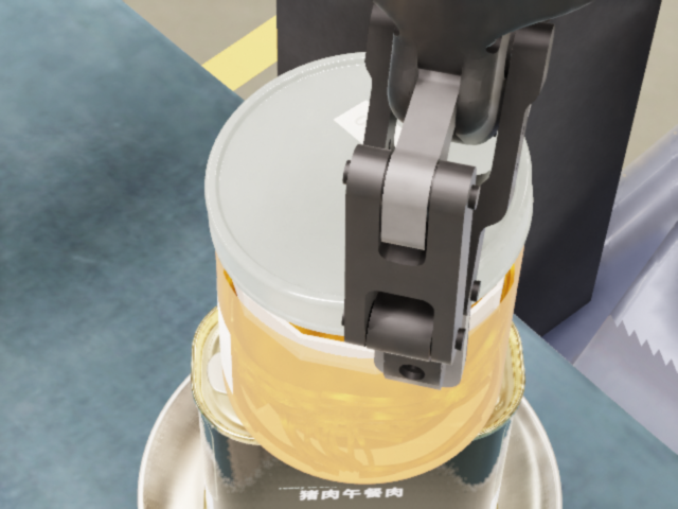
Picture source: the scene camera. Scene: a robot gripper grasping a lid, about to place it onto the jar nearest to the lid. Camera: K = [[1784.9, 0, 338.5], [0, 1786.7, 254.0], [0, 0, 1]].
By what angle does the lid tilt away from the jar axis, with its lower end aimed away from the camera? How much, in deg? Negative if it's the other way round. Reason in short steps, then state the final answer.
If it were straight, the lid would be seen about 38° from end-on
It's seen about 38° from end-on
Its upper end leans 38 - 38 = 0°
=> 0
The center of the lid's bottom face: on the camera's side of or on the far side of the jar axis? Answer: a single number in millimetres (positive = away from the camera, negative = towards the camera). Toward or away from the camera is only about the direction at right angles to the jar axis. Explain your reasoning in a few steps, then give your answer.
Lower end at (370, 202), jar at (369, 230)
Gap along the axis ≈ 11.8 mm
Pushed straight on, it lands at (368, 229)
Its miss has a component of 1.0 px away from the camera
Scale that way ≈ 3.0 px/mm
Offset = 1.0 / 3.0 = 0.3 mm
=> 0.3
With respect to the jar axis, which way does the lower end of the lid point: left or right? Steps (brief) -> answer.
Lower end at (370, 202)
10 mm back along its center line: (367, 178)
If it were straight, that would be at (371, 178)
The difference has a component of 3.7 px left
At about 3.88 px/mm, that's 3.7 / 3.88 = 1.0 mm
Its upper end leans asin(1.0 / 10) = 6° that way, so its lower end points right
=> Right
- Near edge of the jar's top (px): (362, 351)
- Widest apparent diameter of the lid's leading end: 324 px
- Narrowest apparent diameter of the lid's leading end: 254 px
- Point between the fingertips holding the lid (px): (455, 244)
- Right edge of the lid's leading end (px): (532, 201)
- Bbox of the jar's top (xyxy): [227, 121, 512, 350]
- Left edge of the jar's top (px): (225, 222)
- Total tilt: 5°
